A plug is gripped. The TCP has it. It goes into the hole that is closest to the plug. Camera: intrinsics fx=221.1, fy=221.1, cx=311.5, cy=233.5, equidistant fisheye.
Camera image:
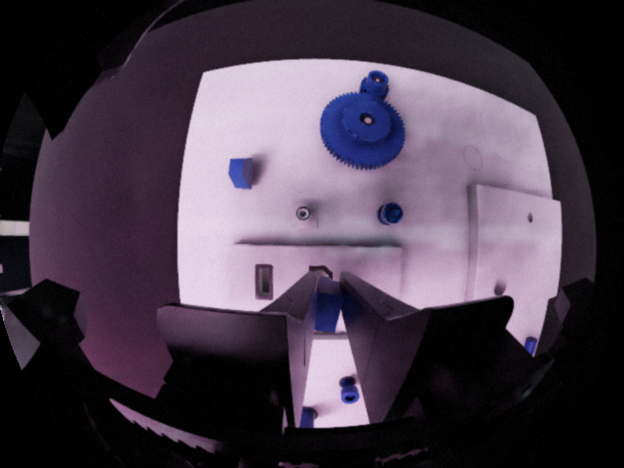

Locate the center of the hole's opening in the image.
(320, 283)

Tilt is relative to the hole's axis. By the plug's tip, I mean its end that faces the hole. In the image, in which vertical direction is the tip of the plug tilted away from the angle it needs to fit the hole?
Up

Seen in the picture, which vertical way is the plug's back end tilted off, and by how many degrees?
Down, 11°

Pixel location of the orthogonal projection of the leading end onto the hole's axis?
(320, 289)

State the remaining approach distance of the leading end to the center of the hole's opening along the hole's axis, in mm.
Hard to tell when looking along the axis: about 5 to 21 mm. A side view would settle it.

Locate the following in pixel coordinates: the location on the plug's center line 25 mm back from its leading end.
(326, 311)

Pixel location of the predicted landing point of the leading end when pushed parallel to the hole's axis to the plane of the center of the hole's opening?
(322, 284)

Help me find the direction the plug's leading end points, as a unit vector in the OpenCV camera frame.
[-0.01, -0.18, 0.98]

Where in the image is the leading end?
(323, 289)
